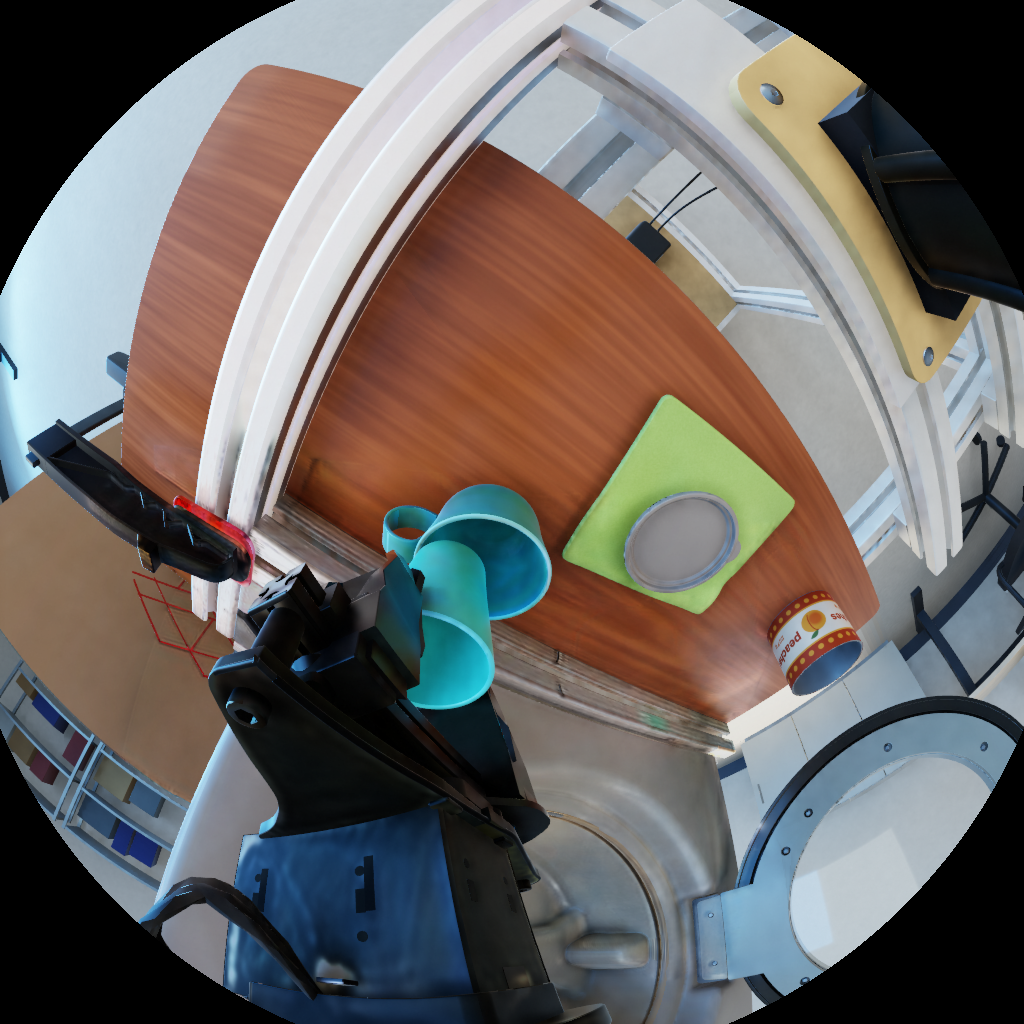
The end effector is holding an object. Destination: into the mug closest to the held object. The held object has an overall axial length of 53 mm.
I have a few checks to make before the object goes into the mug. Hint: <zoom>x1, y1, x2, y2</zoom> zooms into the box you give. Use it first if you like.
<zoom>260, 340, 620, 700</zoom>
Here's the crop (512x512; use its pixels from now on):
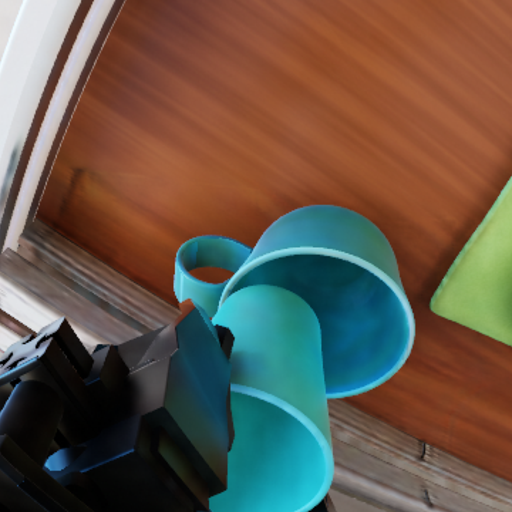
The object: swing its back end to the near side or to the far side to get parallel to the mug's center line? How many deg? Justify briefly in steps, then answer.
Leading end at (268,330)
50 mm back along its center line: (234,453)
If it were straight, that would be at (231,477)
The difference has a component of 20.7 px to the near side
At about 2.47 px/mm, that's 20.7 / 2.47 = 8.4 mm
Its back end leans asin(8.4 / 50) = 10° that way, so its leading end points to the far side
Final answer: 10° to the far side
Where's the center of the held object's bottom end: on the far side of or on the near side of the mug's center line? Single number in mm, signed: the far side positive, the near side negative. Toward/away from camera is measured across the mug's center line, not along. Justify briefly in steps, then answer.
Leading end at (268,330), mug at (314,333)
Gap along the axis ≈ 4.1 mm
Pushed straight in, it lands at (270,320)
Its miss has a component of 2.9 px to the near side
Scale that way ≈ 2.56 px/mm
Offset = 2.9 / 2.56 = 1.1 mm
Final answer: -1.1
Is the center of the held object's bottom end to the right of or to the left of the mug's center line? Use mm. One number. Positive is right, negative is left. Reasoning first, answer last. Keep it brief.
Leading end at (268,330), mug at (314,333)
Gap along the axis ≈ 4.1 mm
Pushed straight in, it lands at (270,320)
Its miss has a component of 45.6 px left
Scale that way ≈ 3.44 px/mm
Offset = 45.6 / 3.44 = 13.3 mm
Final answer: -13.3
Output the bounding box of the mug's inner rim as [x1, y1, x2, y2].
[223, 255, 407, 395]
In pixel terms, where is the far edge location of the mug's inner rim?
(299,393)
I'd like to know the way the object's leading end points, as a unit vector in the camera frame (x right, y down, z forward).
[0.01, -0.38, 0.92]
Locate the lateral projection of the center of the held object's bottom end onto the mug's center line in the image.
(313,342)
